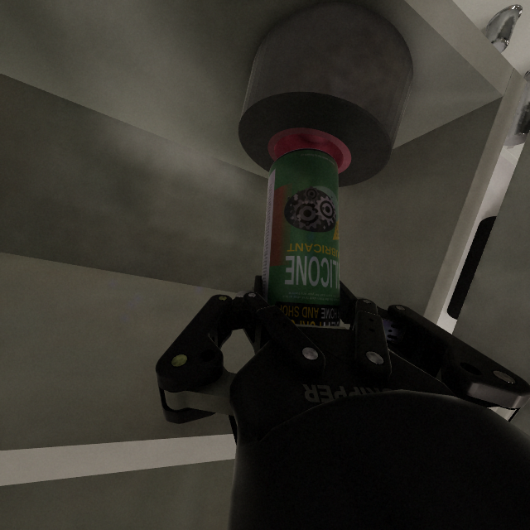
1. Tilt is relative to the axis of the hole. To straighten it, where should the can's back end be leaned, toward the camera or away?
It should be leaned away from the camera.

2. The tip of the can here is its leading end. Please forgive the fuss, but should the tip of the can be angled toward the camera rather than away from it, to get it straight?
Yes

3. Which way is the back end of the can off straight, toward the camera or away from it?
Toward the camera, by 15.3°.

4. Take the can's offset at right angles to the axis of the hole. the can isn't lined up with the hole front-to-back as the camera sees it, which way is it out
forward, toward the camera

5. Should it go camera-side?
No.

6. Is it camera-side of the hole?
Yes.

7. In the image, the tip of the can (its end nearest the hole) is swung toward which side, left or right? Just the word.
left

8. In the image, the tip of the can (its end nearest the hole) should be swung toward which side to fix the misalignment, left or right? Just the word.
right
